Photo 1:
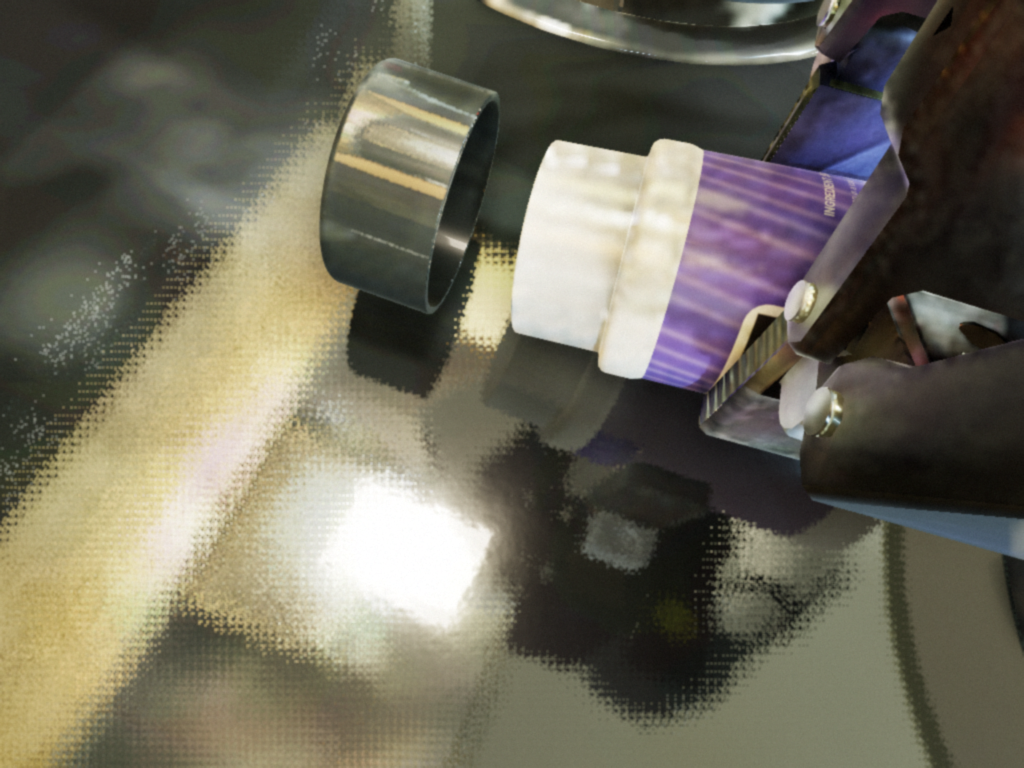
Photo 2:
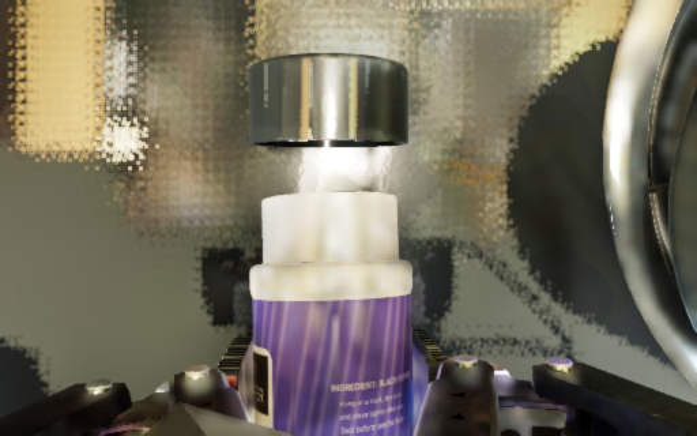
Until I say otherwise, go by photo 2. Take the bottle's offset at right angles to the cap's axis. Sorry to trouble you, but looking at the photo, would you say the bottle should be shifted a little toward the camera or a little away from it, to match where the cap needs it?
toward
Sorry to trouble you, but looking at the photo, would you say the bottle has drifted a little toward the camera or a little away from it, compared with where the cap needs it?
away
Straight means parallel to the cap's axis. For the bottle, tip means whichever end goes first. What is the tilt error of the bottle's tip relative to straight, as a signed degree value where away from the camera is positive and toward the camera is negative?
+9°
